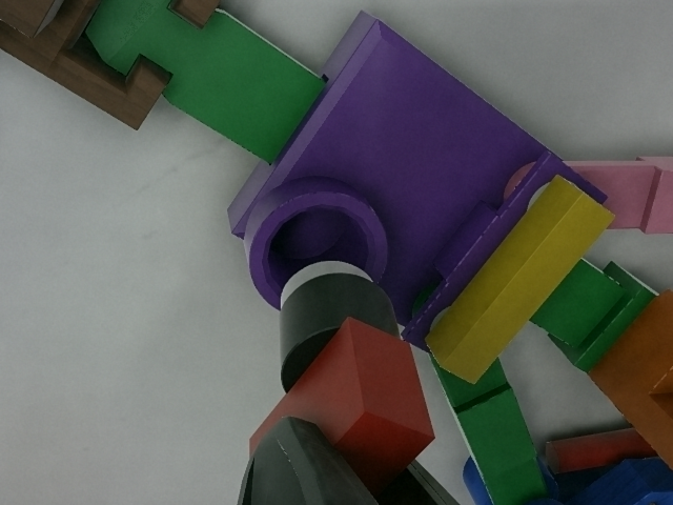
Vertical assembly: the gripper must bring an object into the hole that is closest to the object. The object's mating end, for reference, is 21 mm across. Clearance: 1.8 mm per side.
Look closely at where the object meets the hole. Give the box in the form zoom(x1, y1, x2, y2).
zoom(120, 105, 520, 505)
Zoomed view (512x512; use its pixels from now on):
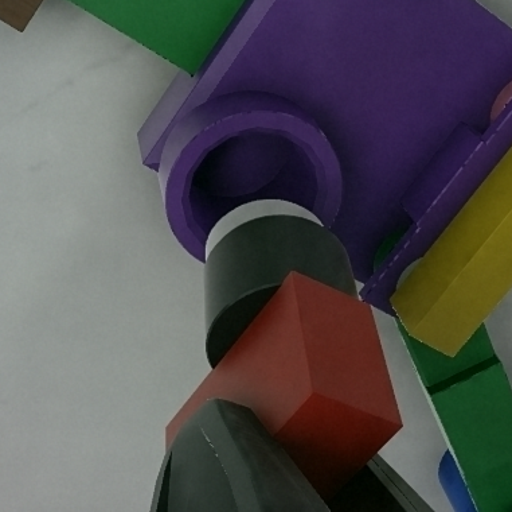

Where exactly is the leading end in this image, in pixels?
(266, 243)

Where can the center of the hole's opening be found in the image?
(255, 196)

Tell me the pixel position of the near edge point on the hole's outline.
(230, 135)

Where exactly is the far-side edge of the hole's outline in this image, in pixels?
(279, 252)

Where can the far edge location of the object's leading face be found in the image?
(284, 285)

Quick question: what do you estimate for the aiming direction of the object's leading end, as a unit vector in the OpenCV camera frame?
[-0.10, -0.57, 0.82]

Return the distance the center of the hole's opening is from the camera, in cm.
16.9 cm

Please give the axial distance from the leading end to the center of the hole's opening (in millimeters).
16.5

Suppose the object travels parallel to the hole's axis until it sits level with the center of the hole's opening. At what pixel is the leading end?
(248, 200)

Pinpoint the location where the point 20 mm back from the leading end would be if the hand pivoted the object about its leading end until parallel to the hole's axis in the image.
(292, 307)

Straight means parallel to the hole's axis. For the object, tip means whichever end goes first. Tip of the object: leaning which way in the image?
Right

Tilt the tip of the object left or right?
Left

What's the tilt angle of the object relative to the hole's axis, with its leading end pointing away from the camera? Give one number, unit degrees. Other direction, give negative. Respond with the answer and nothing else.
-6

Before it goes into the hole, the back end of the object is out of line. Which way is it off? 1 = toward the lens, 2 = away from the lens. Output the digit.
2

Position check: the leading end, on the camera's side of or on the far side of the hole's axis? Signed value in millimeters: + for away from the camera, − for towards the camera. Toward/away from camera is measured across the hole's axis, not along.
+0.3
